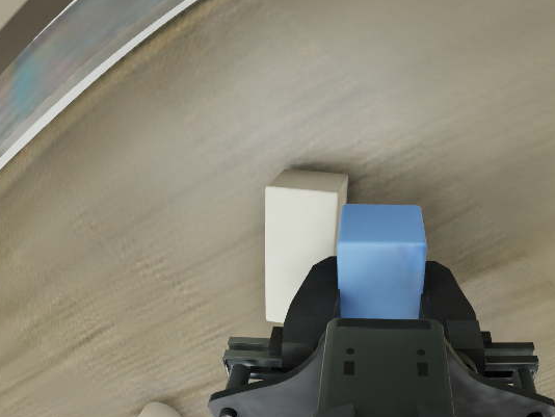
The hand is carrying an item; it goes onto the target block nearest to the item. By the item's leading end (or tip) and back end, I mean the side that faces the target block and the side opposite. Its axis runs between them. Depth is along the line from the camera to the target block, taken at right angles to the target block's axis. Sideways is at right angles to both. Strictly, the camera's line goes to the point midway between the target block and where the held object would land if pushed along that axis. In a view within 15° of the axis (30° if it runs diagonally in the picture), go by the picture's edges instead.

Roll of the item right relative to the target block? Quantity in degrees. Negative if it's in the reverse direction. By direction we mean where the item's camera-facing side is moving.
-3.8
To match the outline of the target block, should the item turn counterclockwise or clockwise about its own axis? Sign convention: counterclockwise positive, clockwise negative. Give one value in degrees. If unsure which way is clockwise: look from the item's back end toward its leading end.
-3.8
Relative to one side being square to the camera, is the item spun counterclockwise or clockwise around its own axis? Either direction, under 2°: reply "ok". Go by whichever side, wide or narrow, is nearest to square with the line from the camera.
ok
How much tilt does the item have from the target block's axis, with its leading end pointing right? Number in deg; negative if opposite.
-7.7
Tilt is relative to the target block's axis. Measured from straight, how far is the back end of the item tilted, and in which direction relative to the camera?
7.2°, away from the camera
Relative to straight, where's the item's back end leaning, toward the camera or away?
It's leaning away from the camera.
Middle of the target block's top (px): (298, 261)
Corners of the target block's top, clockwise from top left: (264, 185), (338, 193), (330, 330), (264, 321)
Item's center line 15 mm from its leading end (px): (379, 296)
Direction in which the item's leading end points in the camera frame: [-0.01, -0.55, 0.83]
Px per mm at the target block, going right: 2.4
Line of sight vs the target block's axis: 27.4°
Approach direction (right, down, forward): [0.07, -0.41, 0.91]
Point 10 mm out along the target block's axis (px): (293, 272)
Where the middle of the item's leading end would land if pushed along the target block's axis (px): (381, 265)
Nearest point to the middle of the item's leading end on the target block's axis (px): (295, 268)
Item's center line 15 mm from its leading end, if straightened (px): (376, 290)
